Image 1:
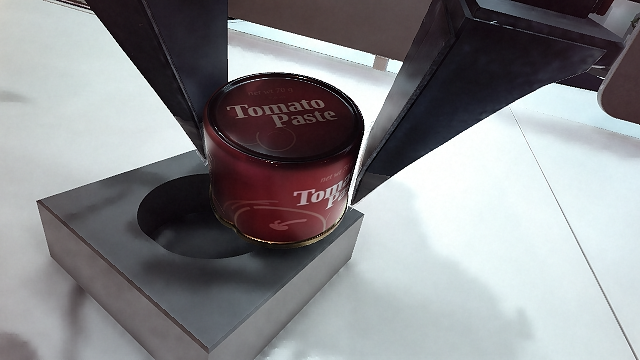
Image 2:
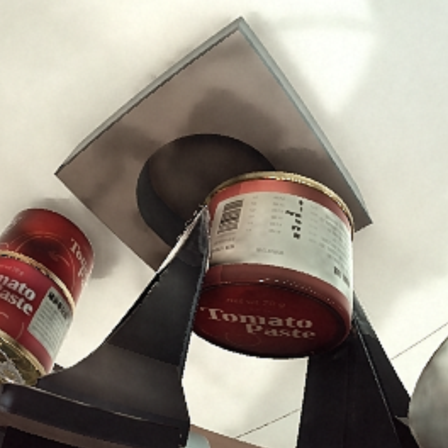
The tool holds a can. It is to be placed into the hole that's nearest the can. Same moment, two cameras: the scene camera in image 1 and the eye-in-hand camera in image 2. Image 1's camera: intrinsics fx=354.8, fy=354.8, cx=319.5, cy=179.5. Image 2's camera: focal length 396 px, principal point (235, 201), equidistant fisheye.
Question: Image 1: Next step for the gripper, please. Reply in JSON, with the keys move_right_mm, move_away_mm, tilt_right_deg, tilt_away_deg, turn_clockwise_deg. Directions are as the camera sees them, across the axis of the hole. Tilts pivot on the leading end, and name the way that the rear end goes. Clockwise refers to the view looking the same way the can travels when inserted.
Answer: {"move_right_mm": -24.7, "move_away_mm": -1.9, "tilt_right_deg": 5, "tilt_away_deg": 14, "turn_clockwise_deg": 0}
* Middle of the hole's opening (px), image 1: (215, 209)
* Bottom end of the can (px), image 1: (280, 192)
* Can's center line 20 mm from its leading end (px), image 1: (283, 154)
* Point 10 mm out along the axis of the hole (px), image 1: (216, 188)
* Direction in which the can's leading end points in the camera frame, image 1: [-0.13, 0.70, 0.70]
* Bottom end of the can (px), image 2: (276, 228)
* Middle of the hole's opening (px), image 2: (209, 202)
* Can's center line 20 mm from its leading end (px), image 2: (269, 275)
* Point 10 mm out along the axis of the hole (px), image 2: (206, 218)
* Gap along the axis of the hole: 9.8 mm
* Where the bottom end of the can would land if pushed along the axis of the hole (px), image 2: (275, 212)
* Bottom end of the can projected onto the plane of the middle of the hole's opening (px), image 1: (277, 211)
